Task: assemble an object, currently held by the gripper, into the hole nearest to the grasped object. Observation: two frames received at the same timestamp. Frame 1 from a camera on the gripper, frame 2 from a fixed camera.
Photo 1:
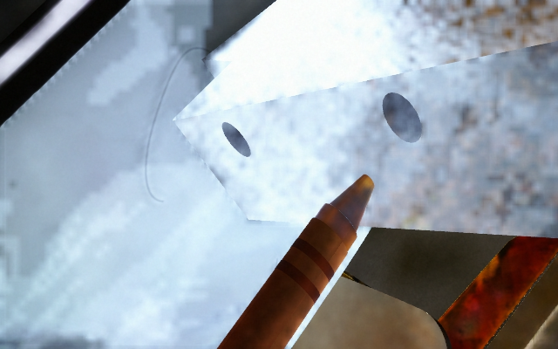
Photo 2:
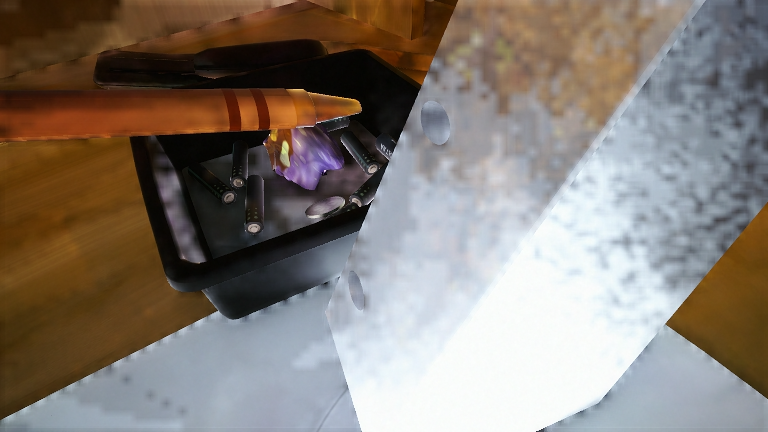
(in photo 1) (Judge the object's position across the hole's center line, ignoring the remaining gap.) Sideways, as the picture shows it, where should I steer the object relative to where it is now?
Further left
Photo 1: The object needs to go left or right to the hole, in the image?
Left
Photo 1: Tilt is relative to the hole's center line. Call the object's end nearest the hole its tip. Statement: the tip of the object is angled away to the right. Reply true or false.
true
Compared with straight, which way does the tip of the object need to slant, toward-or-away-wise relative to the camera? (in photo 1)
Away from the camera
